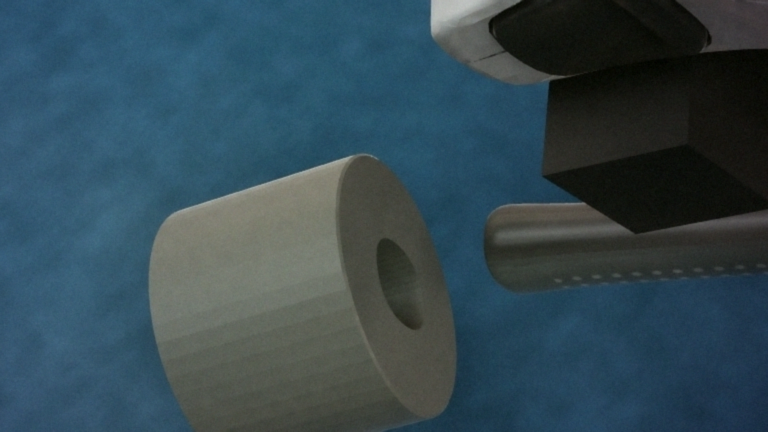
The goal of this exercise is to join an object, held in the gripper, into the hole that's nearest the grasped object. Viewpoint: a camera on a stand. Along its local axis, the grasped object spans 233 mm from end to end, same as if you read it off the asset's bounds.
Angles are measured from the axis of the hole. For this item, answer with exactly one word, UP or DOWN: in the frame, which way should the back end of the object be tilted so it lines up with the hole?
UP
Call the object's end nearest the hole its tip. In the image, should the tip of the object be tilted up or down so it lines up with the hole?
down
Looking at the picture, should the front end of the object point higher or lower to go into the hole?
lower
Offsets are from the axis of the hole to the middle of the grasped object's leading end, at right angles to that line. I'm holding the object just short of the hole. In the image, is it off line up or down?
up
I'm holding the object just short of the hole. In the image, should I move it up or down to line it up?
down
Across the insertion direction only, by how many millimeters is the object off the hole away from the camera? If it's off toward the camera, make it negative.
-7.3 mm
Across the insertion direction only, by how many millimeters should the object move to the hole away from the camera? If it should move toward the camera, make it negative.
+7.3 mm
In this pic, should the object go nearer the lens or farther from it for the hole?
Farther
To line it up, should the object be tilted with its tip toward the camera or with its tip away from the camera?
Tilt it 6° with its tip toward the camera.
